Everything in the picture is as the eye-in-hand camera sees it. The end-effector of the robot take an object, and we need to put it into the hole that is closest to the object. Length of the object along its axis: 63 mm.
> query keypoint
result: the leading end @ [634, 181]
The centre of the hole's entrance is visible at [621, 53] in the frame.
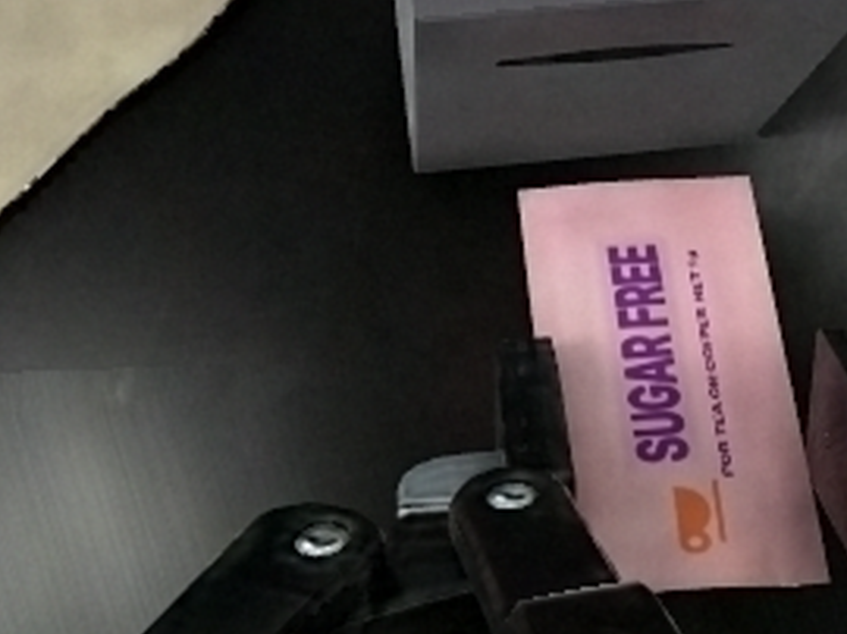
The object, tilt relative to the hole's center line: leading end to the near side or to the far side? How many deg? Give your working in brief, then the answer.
If it were straight, the object would be seen about 77° from end-on
It's seen about 58° from end-on
Its tail end leans 77 - 58 = 19° to the near side, so its leading end points to the far side
=> 19 degrees to the far side
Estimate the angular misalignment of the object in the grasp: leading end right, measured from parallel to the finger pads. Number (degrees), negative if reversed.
-2
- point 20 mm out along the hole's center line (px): [638, 182]
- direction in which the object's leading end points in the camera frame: [-0.08, -0.89, 0.44]
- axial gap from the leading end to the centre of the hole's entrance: 19.8 mm
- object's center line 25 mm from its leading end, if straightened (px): [656, 346]
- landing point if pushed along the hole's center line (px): [617, 54]
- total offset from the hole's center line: 0.7 mm
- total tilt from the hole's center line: 18 degrees
